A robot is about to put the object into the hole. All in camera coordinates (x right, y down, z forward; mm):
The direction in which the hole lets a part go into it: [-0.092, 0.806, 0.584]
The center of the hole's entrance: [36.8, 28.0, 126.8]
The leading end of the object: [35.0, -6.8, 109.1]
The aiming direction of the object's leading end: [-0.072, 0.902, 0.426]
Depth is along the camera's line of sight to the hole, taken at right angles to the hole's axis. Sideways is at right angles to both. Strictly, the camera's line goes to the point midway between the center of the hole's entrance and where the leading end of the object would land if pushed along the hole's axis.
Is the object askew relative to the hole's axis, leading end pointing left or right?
right
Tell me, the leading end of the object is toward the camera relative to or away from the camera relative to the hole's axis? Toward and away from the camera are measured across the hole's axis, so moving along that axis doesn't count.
away
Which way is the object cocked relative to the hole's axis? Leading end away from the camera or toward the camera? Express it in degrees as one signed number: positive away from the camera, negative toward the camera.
-9.1
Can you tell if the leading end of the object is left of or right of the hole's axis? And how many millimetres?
7 mm left
